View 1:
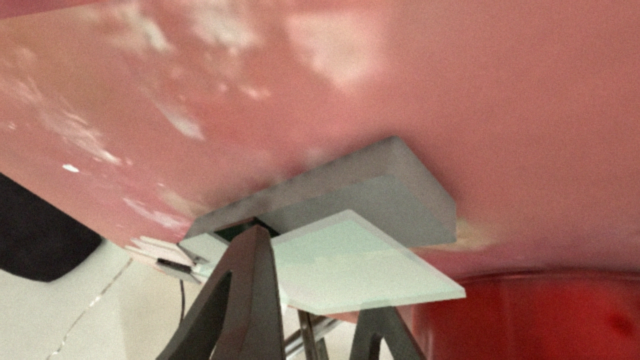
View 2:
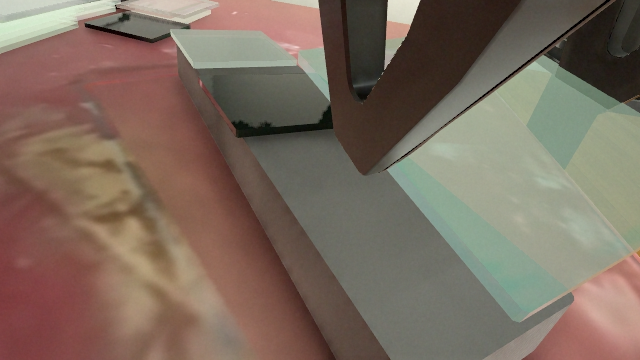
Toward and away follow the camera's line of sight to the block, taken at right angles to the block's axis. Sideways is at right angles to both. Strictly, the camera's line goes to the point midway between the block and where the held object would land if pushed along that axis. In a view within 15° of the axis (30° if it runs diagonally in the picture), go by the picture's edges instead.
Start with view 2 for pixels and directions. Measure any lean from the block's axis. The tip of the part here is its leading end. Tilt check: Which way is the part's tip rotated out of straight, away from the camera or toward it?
The tip is rotated 10.2° away from the camera.
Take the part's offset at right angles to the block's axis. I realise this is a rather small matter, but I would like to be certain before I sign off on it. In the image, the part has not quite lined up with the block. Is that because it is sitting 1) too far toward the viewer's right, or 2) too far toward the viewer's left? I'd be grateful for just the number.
1
